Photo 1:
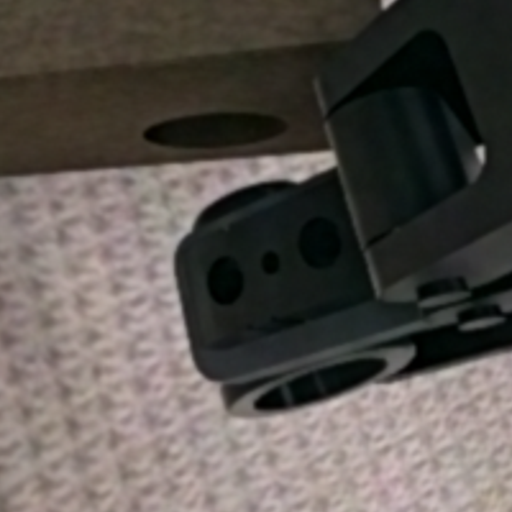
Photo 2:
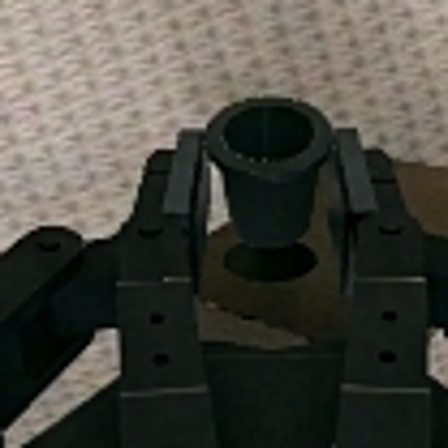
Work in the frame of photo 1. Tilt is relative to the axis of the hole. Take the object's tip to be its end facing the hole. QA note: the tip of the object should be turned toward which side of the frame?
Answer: Right
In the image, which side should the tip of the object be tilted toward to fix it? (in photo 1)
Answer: Right
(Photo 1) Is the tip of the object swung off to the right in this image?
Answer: No.
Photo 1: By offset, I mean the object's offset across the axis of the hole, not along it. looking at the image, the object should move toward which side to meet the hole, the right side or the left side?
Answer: the left side
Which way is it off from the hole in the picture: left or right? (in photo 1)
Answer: Right
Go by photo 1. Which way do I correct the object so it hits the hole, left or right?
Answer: left
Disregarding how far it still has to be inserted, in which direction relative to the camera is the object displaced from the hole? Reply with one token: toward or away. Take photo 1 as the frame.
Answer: toward
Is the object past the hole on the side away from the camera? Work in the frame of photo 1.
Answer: No
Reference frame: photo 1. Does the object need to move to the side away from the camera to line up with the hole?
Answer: Yes
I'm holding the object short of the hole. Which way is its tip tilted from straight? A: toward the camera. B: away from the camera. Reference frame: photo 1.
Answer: B
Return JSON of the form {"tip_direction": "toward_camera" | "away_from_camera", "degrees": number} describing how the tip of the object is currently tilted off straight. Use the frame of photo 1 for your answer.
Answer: {"tip_direction": "away_from_camera", "degrees": 12.0}
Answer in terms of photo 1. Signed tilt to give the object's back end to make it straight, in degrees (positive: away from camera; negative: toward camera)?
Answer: +12.0°
